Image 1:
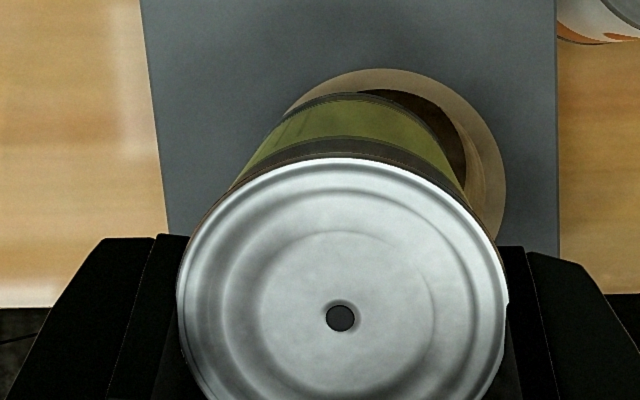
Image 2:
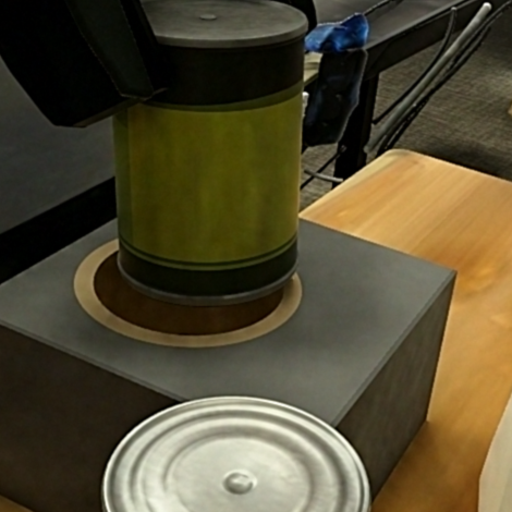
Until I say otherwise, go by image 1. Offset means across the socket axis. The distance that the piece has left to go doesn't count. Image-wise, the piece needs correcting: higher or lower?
Lower
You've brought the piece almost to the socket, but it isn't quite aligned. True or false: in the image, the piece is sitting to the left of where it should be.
True
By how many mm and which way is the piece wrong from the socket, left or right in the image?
6 mm left
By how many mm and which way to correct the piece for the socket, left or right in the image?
6 mm right
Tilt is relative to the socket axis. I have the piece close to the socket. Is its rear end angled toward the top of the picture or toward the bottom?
Bottom
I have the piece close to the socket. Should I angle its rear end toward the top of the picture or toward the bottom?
Top
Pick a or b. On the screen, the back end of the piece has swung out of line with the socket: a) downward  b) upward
a
